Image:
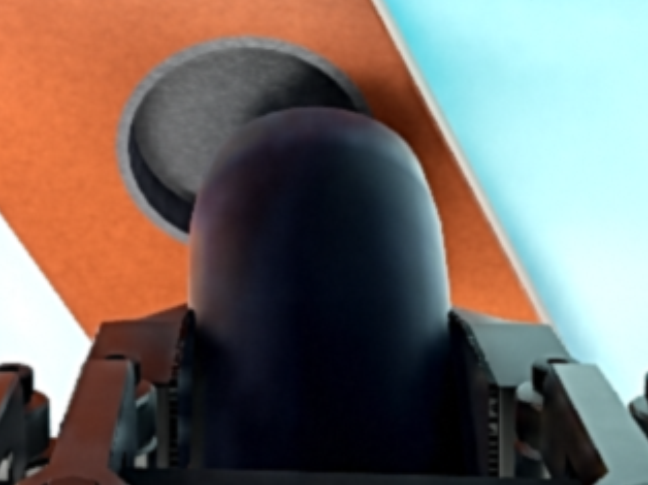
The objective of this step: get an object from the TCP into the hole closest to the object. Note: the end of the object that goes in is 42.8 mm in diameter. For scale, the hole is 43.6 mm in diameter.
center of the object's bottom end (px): (312,186)
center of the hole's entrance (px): (246,151)
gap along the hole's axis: 2.6 mm
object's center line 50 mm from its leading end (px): (323,413)

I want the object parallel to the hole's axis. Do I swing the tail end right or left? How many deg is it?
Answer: 0°
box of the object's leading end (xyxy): [203, 102, 422, 263]
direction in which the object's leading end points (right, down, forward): [0.03, -0.57, 0.82]
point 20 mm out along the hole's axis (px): (245,216)

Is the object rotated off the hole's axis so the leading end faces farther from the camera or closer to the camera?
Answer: closer

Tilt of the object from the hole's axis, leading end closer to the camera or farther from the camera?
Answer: closer
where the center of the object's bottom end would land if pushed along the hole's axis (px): (311,178)

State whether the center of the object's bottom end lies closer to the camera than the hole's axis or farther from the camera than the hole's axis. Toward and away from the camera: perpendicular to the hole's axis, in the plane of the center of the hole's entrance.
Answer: farther

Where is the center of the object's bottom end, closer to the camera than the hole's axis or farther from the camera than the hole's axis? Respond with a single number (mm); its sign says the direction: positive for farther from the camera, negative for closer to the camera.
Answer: 5.9
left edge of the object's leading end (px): (201,187)

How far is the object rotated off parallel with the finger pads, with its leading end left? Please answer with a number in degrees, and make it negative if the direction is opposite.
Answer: 0
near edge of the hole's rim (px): (244,46)
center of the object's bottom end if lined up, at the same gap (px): (246,159)
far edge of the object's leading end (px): (311,264)
